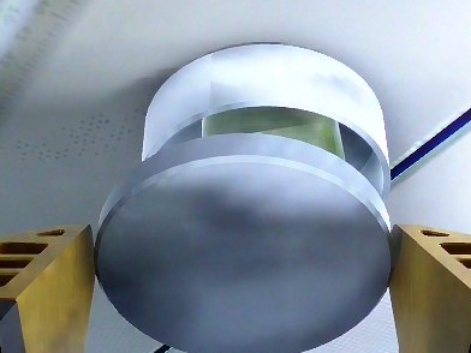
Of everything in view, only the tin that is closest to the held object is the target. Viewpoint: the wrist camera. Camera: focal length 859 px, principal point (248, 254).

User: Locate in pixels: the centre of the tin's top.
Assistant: (265, 190)

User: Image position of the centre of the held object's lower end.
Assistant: (244, 248)

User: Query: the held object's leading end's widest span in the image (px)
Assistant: 294 px

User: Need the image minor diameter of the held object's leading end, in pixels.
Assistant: 204 px

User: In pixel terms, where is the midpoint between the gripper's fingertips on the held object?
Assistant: (244, 250)

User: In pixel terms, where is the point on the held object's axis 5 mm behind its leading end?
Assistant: (244, 263)

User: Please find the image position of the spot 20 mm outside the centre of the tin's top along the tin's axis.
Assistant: (266, 253)

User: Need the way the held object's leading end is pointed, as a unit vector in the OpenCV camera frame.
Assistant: [0.00, -0.73, 0.69]

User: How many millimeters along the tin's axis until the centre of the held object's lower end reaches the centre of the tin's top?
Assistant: 25 mm

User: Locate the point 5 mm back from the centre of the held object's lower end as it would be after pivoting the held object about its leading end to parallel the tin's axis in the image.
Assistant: (244, 265)

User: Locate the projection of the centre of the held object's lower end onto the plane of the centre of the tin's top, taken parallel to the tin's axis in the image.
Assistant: (244, 167)

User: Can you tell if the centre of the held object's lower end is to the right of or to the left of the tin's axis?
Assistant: left

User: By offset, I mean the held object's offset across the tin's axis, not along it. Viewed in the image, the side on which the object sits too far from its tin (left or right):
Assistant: Left

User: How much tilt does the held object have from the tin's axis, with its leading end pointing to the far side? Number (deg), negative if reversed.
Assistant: 8.0

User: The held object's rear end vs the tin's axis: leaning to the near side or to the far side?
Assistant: near side

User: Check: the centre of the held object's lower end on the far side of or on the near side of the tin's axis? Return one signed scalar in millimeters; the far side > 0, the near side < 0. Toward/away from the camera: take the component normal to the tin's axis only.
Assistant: -9

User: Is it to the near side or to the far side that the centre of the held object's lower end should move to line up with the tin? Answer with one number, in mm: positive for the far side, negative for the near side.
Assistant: 9

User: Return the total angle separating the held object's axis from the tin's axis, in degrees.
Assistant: 8.0 degrees
